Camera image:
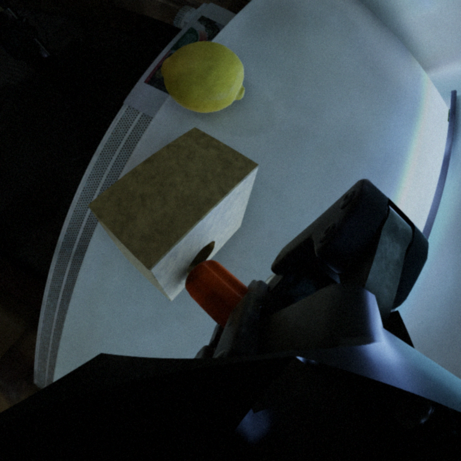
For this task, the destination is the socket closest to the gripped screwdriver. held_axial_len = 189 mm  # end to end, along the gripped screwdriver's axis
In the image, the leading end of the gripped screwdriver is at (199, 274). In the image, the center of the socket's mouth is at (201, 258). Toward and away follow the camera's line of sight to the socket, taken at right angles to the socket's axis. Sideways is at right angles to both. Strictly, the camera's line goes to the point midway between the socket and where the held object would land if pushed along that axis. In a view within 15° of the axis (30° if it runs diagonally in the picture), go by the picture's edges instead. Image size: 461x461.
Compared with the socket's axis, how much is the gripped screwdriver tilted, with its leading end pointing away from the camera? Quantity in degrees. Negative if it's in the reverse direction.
18

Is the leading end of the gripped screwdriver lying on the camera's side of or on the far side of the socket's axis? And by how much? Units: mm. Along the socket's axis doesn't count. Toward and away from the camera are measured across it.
Can't tell exactly from this view: probably between 7 mm to the camera's side and 5 mm to the far side. I'd look again from closer, or from another side.

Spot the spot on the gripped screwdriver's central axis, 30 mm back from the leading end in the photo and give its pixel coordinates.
(229, 303)

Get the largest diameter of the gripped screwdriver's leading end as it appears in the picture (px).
38 px

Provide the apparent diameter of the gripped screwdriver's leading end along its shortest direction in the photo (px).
19 px

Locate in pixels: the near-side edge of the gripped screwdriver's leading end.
(191, 267)

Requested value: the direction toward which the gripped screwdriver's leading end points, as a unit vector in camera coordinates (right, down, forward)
[-0.69, -0.51, 0.51]

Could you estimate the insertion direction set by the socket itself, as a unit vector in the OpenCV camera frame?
[-0.78, -0.59, 0.22]

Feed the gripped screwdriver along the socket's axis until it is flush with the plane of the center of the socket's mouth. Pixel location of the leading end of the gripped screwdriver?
(192, 268)

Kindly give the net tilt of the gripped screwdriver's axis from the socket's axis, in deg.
18°

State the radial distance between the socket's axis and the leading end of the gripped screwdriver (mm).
9 mm
